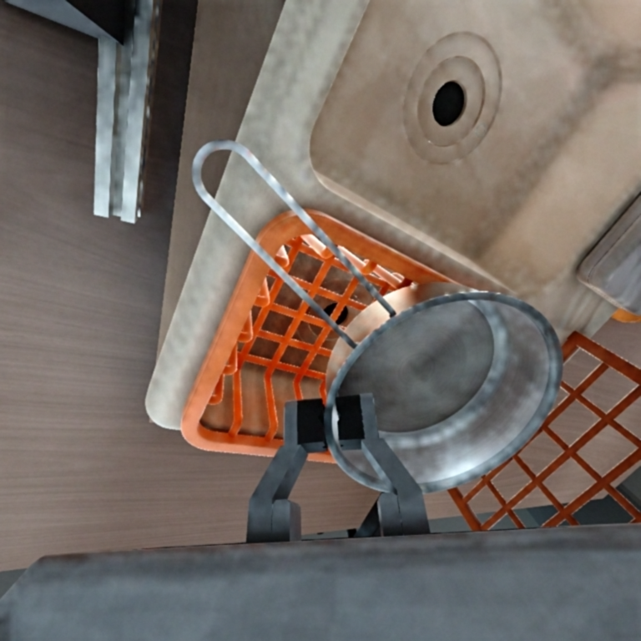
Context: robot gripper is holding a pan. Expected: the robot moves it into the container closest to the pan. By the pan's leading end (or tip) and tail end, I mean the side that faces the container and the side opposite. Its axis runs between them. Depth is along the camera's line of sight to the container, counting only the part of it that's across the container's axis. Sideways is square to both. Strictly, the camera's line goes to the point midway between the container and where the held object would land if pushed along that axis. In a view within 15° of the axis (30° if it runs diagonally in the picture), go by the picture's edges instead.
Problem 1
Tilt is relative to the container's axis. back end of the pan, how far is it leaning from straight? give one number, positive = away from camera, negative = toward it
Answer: -9°
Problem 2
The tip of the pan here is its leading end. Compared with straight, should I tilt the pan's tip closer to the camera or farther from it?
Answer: Closer to the camera.
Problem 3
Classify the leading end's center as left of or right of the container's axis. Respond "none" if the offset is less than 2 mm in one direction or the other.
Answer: Right
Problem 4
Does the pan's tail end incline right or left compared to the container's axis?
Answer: Left
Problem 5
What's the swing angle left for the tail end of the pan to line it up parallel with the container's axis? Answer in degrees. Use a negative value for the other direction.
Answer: -2
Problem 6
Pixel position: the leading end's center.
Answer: (416, 369)
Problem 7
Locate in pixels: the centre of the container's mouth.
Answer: (373, 383)
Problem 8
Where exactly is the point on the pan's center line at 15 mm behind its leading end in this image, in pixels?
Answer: (430, 388)
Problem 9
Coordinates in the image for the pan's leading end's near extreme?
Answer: (374, 301)
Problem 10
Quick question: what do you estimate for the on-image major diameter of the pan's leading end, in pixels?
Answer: 184
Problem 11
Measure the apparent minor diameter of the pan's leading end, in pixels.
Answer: 142
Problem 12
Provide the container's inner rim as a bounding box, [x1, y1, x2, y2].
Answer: [190, 221, 530, 465]
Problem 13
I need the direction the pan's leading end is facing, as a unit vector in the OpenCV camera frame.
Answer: [-0.15, -0.42, 0.90]
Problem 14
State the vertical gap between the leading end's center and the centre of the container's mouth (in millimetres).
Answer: 8.7
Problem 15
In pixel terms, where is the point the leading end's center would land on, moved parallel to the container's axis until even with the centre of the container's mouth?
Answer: (407, 357)
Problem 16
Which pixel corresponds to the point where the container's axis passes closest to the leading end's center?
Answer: (380, 395)
